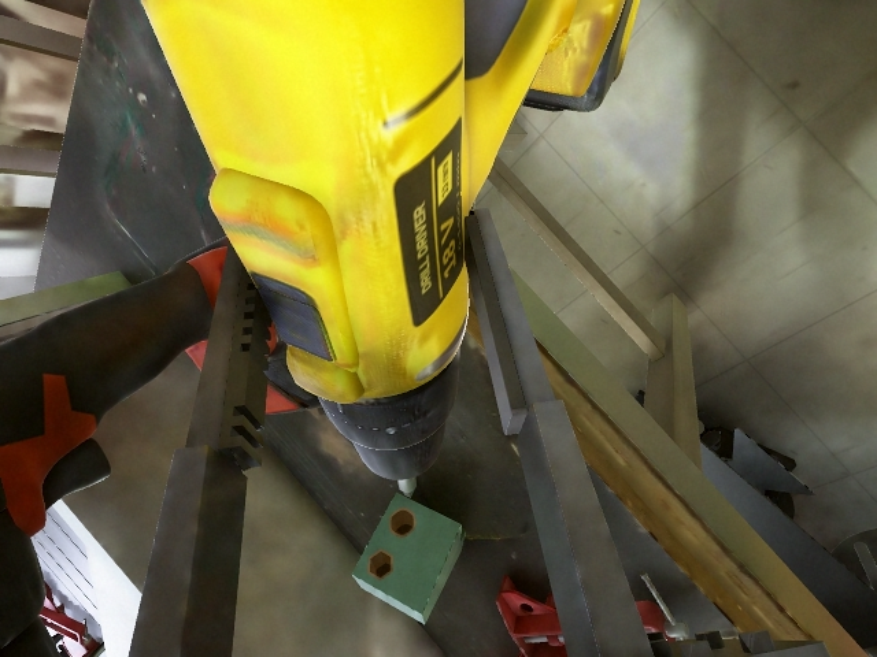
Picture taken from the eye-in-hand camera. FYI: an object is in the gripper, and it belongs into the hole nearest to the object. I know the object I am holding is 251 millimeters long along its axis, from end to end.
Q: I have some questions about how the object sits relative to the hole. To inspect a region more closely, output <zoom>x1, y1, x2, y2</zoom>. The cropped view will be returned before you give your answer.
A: <zoom>350, 430, 490, 570</zoom>
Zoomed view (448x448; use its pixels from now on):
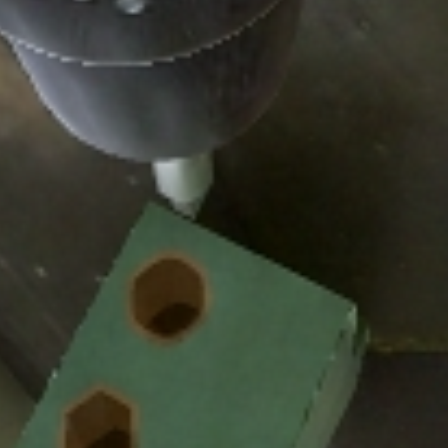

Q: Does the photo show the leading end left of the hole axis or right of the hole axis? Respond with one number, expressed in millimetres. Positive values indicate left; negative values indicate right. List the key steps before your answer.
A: Leading end at (191, 213), hole at (167, 297)
Gap along the axis ≈ 26.8 mm
Pushed straight in, it lands at (200, 262)
Its miss has a component of 39.2 px right
Scale that way ≈ 5.33 px/mm
Offset = 39.2 / 5.33 = 7.4 mm
=> -7.4

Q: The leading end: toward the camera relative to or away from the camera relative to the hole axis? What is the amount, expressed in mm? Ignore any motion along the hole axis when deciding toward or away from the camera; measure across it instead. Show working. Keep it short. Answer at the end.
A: Leading end at (191, 213), hole at (167, 297)
Gap along the axis ≈ 26.8 mm
Pushed straight in, it lands at (200, 262)
Its miss has a component of 25.1 px away from the camera
Scale that way ≈ 5.42 px/mm
Offset = 25.1 / 5.42 = 4.6 mm
=> Away, 4.6 mm

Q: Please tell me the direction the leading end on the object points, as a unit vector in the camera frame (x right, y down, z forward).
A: [0.02, 0.63, 0.78]

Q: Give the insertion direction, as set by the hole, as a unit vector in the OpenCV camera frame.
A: [0.01, 0.63, 0.78]

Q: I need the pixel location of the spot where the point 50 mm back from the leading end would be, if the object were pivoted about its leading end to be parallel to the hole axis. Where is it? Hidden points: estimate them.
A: (171, 98)
